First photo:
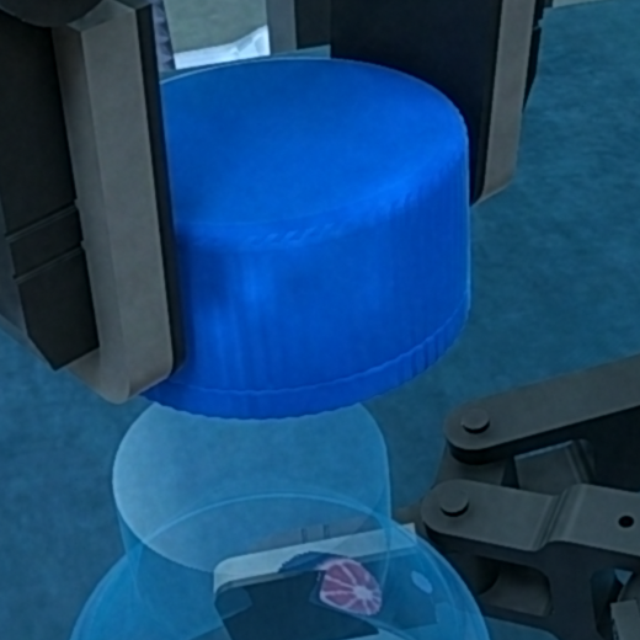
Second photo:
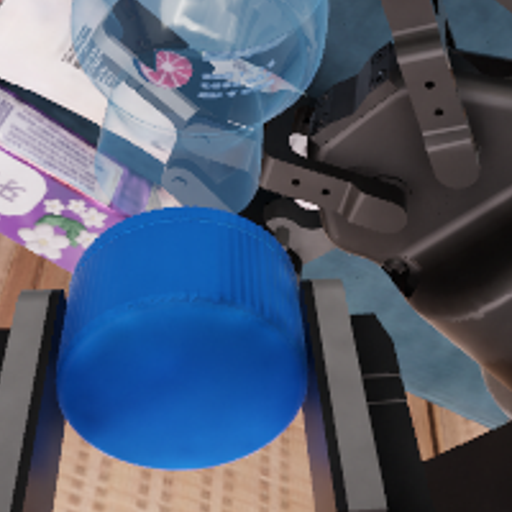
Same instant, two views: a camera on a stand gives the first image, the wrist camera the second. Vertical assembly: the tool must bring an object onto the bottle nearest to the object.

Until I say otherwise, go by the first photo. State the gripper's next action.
Tilt the object's tail end 10 degrees to the near side, pivoting on its leading end. Shift the object 5.1 mm left. Then slide it straight on.
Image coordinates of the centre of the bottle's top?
[249, 463]
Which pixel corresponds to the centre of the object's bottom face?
[278, 308]
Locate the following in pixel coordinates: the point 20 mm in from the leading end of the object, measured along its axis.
[260, 134]
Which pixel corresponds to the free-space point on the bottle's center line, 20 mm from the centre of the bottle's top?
[235, 343]
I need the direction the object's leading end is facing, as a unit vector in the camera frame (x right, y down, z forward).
[0.11, 0.77, 0.63]
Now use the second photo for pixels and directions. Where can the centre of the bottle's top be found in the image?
[176, 174]
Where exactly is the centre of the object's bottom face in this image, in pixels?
[184, 292]
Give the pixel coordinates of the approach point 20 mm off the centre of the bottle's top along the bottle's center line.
[164, 259]
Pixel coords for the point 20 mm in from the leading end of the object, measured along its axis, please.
[183, 393]
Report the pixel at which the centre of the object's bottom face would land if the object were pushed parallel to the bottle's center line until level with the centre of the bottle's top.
[196, 185]
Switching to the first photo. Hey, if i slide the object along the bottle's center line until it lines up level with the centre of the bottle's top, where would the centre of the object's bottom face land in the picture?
[291, 459]
